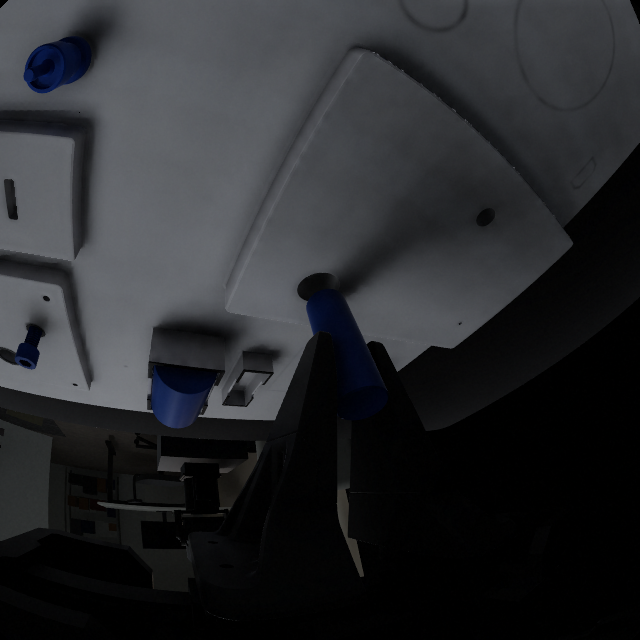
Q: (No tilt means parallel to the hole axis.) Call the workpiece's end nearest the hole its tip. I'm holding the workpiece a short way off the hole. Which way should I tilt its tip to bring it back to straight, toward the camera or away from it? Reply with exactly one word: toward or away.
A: toward
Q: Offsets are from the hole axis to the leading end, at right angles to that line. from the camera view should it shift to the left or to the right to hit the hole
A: to the left
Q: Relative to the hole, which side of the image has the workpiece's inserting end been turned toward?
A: Left
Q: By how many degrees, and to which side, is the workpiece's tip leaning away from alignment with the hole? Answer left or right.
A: 3.8 degrees, left
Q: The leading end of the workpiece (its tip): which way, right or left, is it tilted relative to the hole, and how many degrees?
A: Left, 3.8°
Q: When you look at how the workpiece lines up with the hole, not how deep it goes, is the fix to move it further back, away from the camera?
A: No
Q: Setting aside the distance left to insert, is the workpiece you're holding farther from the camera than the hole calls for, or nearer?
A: Farther
